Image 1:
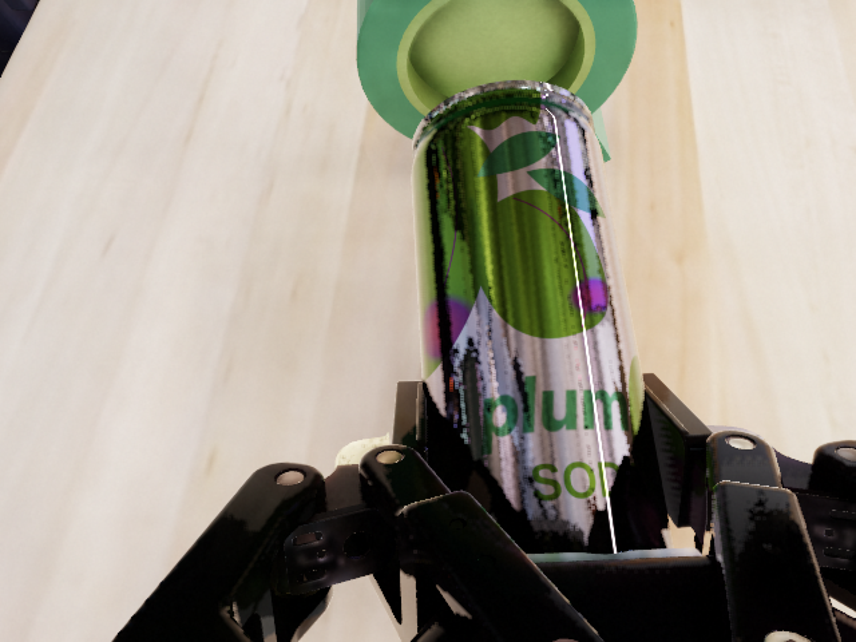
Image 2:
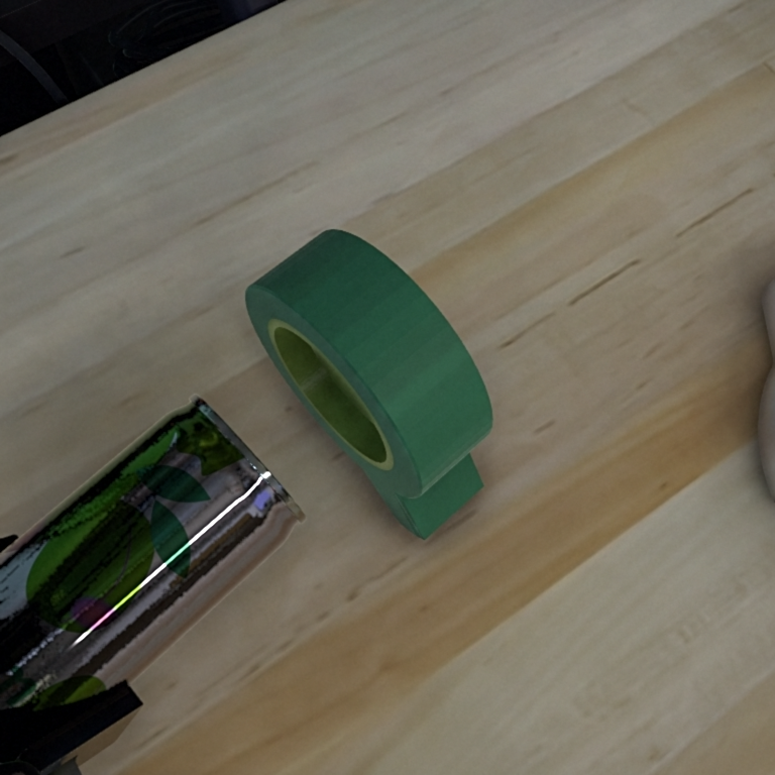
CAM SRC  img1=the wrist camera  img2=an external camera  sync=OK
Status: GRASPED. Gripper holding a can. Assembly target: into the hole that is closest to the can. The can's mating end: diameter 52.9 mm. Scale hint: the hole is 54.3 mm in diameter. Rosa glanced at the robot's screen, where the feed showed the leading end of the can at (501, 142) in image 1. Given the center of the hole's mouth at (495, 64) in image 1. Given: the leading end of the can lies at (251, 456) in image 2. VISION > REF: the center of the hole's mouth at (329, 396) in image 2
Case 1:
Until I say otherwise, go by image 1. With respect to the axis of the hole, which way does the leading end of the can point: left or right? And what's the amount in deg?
0°

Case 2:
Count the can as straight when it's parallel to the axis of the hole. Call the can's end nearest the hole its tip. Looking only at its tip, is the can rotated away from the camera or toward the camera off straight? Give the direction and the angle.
Toward the camera, 5°

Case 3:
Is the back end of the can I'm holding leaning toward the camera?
No.

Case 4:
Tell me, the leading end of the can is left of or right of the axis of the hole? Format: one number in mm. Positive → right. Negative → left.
-0.7

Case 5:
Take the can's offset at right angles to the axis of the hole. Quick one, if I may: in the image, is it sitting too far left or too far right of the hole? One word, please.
left

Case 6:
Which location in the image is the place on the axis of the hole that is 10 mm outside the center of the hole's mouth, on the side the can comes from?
(497, 88)

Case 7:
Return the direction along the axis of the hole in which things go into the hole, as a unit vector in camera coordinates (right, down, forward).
[-0.04, -0.90, 0.43]

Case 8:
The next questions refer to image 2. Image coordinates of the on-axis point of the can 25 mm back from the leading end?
(188, 511)

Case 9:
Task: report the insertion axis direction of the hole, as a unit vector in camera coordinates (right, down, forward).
[0.74, -0.61, 0.28]

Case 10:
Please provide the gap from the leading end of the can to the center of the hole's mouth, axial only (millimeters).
30.8

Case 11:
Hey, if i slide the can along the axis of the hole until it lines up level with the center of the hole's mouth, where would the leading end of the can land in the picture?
(327, 394)

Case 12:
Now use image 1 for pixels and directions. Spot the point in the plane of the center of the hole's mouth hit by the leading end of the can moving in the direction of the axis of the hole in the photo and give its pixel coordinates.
(492, 64)
